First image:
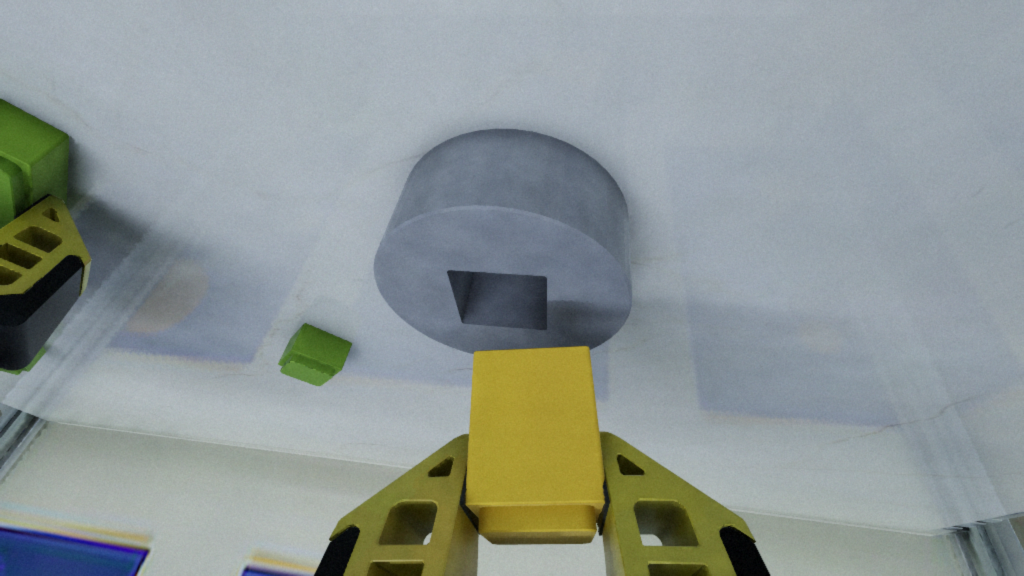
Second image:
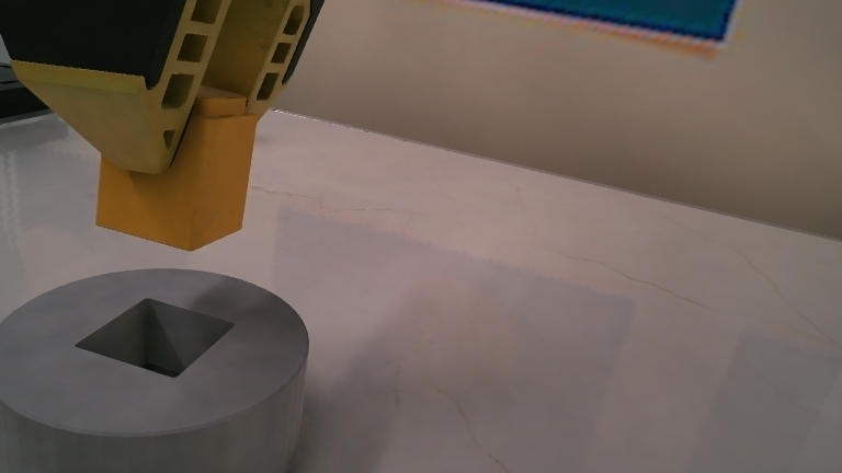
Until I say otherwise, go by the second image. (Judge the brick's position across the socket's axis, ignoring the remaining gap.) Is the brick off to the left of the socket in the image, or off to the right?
It's off to the right.
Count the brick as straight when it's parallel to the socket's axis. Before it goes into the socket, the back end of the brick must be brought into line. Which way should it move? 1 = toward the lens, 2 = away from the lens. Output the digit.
1
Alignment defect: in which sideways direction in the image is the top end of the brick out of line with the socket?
Right
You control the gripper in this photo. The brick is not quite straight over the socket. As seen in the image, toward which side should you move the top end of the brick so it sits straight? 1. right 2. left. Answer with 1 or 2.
2
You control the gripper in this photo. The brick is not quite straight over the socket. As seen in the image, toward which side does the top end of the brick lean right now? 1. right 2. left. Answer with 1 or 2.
1
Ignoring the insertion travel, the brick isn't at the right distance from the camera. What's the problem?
It's too far from the camera.
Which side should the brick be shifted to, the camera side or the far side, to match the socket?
The camera side, 16 mm.
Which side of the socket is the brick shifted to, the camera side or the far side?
The far side, 16 mm.
